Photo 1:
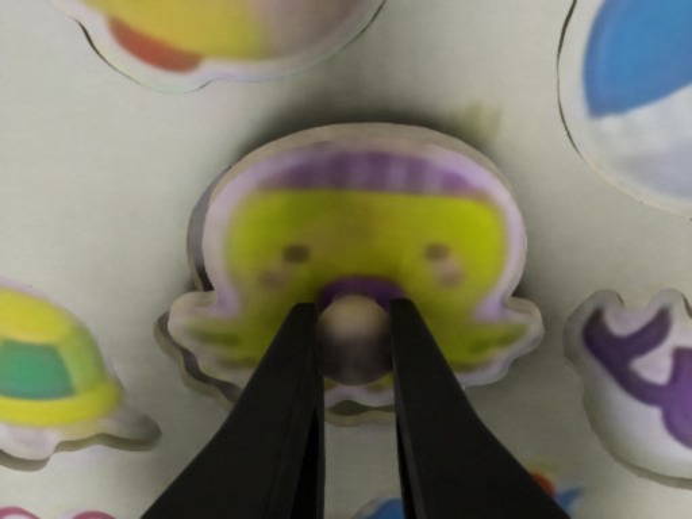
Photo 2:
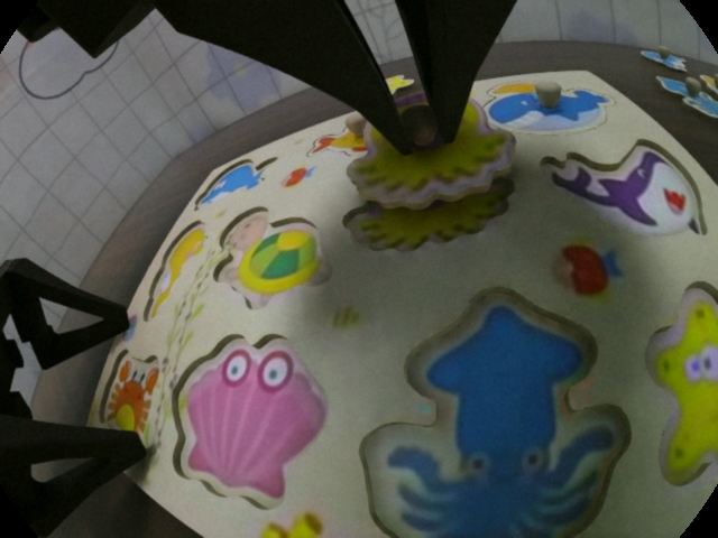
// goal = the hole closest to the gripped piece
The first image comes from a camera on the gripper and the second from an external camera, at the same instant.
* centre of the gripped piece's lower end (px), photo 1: (359, 288)
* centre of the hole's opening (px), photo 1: (327, 309)
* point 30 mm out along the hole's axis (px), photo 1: (322, 420)
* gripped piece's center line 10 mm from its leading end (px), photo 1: (360, 336)
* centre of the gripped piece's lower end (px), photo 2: (428, 145)
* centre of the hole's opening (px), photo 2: (425, 190)
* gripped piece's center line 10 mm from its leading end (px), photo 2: (422, 124)
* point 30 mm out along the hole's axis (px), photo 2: (400, 114)
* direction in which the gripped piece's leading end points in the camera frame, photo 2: [0.36, 0.36, 0.86]
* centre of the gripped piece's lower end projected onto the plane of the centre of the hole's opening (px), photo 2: (435, 170)
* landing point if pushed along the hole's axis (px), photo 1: (358, 255)

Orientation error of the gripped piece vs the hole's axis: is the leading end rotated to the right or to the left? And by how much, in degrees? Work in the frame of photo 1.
1° left

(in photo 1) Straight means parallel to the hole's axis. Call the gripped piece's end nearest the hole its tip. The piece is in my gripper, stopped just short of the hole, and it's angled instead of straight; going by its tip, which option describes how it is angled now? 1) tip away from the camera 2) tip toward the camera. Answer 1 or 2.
2

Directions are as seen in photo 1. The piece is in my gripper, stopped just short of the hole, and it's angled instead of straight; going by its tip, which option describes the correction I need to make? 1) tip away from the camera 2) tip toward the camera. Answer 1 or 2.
1

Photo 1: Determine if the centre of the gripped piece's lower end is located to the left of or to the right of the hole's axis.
right

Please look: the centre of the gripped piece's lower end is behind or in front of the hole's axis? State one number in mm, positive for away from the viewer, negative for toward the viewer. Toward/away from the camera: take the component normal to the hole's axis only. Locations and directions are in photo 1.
-10.9

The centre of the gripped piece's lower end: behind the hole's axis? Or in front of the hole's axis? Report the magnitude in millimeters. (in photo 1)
10.9 mm in front

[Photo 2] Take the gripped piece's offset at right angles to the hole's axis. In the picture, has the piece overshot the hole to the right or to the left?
It has overshot to the right.

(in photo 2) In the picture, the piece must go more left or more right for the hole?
More left

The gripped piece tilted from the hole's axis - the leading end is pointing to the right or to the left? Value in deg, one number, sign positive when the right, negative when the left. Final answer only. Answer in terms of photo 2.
0
